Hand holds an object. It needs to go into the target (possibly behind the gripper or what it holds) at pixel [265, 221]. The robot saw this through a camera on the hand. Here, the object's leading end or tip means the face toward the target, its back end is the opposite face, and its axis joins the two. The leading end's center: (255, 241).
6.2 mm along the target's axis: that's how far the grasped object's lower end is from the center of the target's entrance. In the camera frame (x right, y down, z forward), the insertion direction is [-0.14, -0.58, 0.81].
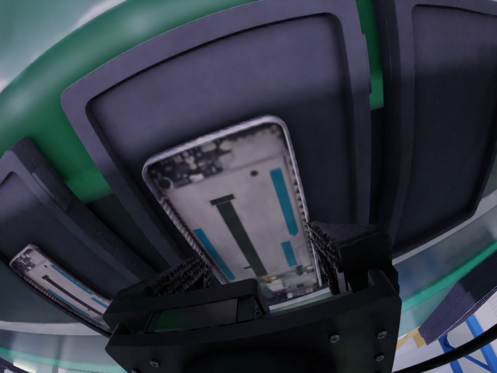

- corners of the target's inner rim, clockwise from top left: (77, 102), (341, 9), (354, 272), (226, 312)
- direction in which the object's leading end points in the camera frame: [-0.08, -0.60, 0.80]
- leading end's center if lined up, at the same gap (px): (266, 227)
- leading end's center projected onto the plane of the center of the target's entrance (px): (254, 234)
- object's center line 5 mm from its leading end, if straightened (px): (256, 246)
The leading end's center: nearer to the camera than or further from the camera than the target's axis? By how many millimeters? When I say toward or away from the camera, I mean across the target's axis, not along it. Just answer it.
further, 10.1 mm
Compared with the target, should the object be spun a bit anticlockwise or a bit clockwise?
clockwise
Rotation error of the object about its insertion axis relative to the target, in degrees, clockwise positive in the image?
-2
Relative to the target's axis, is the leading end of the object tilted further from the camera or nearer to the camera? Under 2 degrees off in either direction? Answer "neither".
neither
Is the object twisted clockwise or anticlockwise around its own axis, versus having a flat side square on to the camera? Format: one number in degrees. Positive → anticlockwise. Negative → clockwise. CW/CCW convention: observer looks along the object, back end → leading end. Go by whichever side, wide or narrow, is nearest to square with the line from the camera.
+12
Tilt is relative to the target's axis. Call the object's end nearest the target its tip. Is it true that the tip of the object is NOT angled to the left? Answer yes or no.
yes
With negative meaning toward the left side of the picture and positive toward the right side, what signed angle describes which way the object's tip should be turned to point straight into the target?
-4°
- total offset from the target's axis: 13.9 mm
